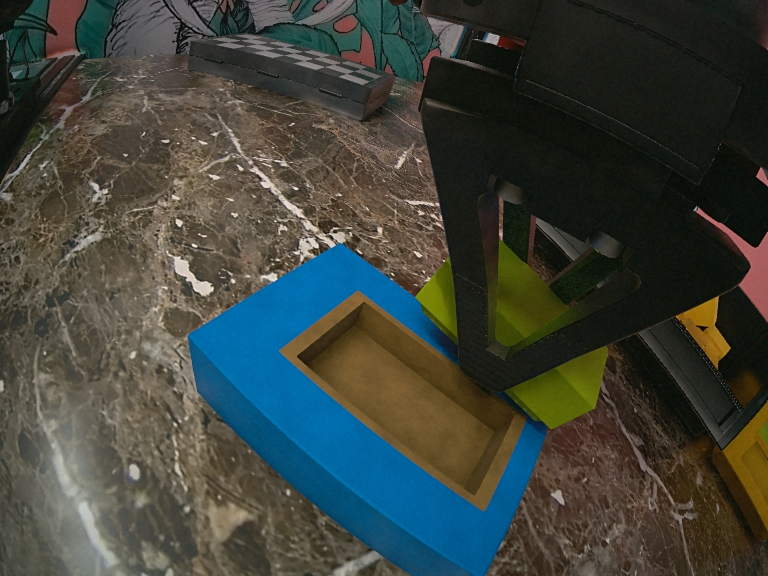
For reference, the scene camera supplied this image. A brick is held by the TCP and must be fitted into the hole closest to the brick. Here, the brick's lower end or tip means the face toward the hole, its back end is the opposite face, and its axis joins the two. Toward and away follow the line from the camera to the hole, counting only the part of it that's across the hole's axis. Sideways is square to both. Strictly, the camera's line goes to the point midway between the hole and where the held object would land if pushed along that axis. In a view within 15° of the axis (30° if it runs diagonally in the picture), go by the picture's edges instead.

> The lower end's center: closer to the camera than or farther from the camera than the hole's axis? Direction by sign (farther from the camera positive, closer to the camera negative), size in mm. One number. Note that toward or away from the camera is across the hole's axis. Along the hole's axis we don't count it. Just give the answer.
29.9
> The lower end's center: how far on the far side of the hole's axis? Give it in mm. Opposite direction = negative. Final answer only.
29.9
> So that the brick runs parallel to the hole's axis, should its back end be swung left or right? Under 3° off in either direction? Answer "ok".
Left
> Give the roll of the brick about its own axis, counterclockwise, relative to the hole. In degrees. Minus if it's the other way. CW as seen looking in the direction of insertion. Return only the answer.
-1
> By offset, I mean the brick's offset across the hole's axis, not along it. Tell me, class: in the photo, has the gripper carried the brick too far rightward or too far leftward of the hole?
It has carried it too far rightward.
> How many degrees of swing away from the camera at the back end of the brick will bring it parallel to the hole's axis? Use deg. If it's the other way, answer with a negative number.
2
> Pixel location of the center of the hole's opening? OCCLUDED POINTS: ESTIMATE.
(414, 390)
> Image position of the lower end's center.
(494, 346)
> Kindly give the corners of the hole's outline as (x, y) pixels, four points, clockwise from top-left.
(295, 356), (364, 301), (515, 414), (474, 496)
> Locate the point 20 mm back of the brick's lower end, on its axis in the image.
(532, 316)
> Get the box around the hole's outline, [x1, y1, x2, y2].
[295, 301, 515, 496]
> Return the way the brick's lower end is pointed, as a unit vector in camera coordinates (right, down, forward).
[-0.41, 0.57, 0.71]
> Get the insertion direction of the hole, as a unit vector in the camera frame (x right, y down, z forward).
[-0.31, 0.69, 0.66]
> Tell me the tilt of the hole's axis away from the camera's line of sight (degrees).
38°
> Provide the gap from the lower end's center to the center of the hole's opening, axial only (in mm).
10.4 mm
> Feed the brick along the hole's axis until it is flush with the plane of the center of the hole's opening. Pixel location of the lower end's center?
(480, 362)
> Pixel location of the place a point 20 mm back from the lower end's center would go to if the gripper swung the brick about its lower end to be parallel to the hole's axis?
(525, 309)
